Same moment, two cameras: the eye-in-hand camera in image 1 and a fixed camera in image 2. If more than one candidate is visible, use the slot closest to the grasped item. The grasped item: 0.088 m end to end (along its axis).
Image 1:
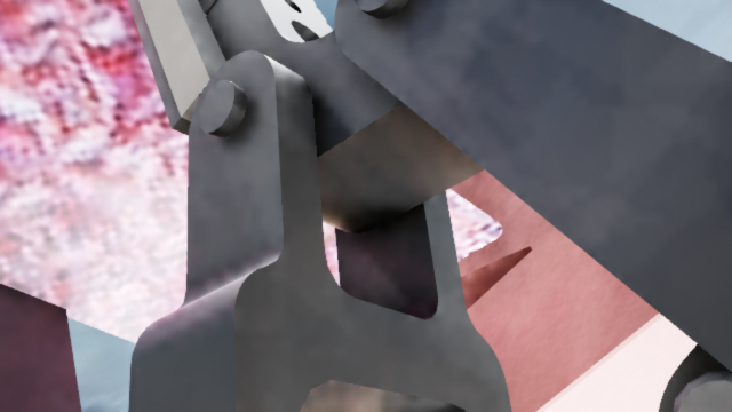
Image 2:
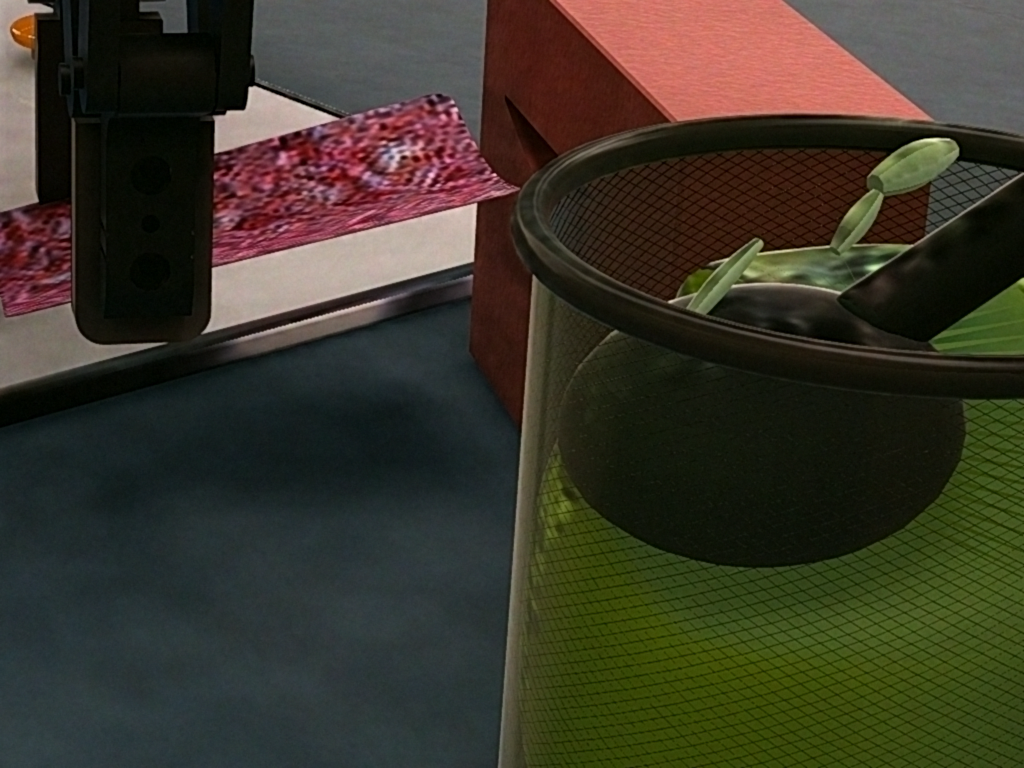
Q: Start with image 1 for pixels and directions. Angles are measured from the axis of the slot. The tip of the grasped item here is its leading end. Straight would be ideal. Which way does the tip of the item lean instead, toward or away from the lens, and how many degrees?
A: Toward the lens, 10°
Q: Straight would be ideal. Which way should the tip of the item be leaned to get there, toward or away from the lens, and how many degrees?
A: Away from the lens, 10°
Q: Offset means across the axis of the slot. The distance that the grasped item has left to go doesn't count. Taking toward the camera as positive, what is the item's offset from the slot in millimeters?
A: 3.3 mm
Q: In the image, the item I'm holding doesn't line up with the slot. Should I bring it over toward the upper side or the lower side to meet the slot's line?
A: lower
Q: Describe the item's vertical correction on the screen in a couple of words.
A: Move it down
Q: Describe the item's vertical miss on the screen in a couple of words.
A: Too far up
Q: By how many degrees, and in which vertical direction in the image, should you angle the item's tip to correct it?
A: 9° up
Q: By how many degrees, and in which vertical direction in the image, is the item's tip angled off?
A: 9° down
